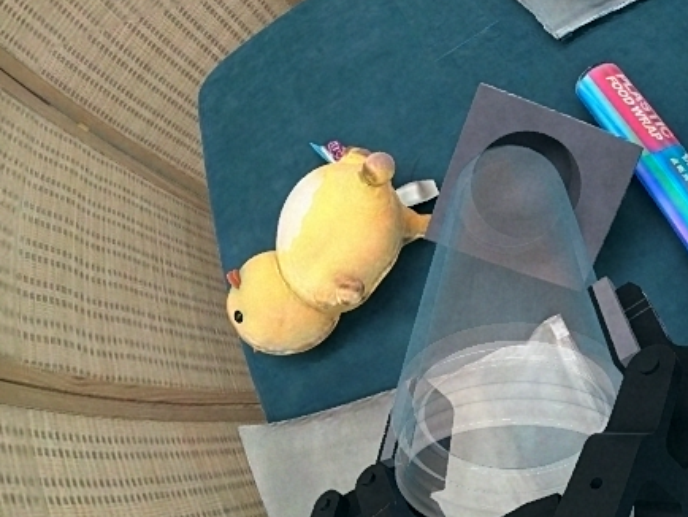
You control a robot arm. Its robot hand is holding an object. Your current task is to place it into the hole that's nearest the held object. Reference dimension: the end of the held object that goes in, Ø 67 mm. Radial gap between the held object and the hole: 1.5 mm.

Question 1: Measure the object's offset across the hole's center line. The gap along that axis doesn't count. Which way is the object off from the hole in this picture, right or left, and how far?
Left, 11 mm
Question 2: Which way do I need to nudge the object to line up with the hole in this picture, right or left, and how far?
Right, 11 mm
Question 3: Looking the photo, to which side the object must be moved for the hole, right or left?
Right
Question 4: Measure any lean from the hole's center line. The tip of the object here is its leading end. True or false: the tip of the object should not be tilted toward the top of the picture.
True
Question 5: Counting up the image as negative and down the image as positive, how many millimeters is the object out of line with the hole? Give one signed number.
+3 mm
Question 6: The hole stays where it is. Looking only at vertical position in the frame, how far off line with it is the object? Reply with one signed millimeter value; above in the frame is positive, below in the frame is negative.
-3 mm
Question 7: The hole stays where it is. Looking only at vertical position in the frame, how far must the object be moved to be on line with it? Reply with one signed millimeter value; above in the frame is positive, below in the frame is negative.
+3 mm
